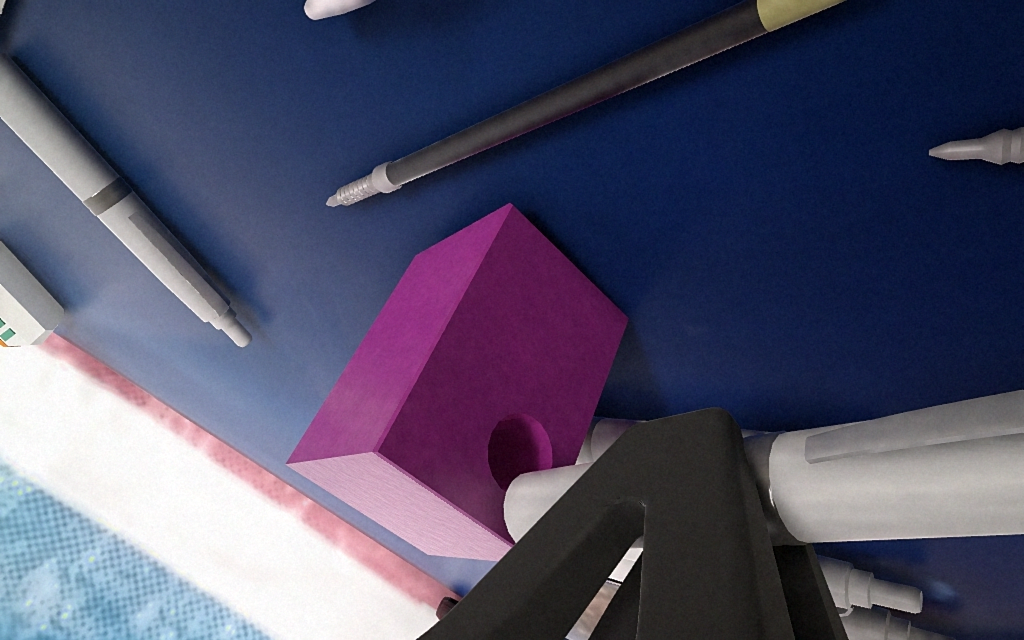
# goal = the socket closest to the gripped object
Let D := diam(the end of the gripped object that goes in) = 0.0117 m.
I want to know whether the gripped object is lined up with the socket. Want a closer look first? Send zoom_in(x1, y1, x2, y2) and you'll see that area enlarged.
zoom_in(340, 300, 680, 640)
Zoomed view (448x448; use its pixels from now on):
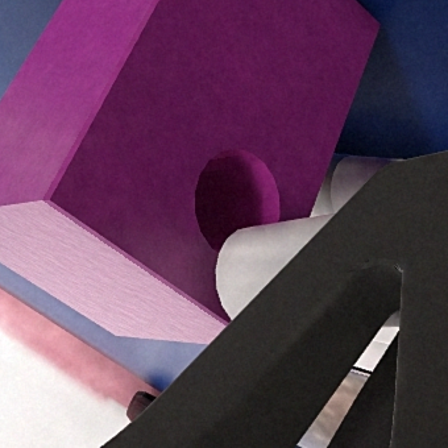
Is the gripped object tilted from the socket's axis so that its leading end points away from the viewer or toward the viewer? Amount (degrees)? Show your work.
Leading end at (252,277)
10 mm back along its center line: (316,271)
If it were straight, that would be at (313,277)
The difference has a component of 4.0 px away from the viewer
At about 6.79 px/mm, that's 4.0 / 6.79 = 0.6 mm
Its back end leans asin(0.6 / 10) = 3° that way, so its leading end points toward the viewer
Final answer: 3 deg toward
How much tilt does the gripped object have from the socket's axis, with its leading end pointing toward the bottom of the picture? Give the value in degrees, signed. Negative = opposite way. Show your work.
Leading end at (252,277)
10 mm back along its center line: (316,271)
If it were straight, that would be at (313,277)
The difference has a component of 6.0 px toward the top of the picture
At about 9.76 px/mm, that's 6.0 / 9.76 = 0.6 mm
Its back end leans asin(0.6 / 10) = 3° that way, so its leading end points toward the bottom of the picture
Final answer: 3
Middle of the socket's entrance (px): (238,204)
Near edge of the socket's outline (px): (194,204)
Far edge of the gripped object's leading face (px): (287,275)
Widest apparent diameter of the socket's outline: 113 px
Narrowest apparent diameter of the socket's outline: 84 px
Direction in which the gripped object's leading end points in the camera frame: [-0.66, 0.27, 0.70]
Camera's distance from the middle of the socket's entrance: 10.7 cm
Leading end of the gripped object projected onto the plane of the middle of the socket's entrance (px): (240,277)
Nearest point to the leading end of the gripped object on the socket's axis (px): (250,202)
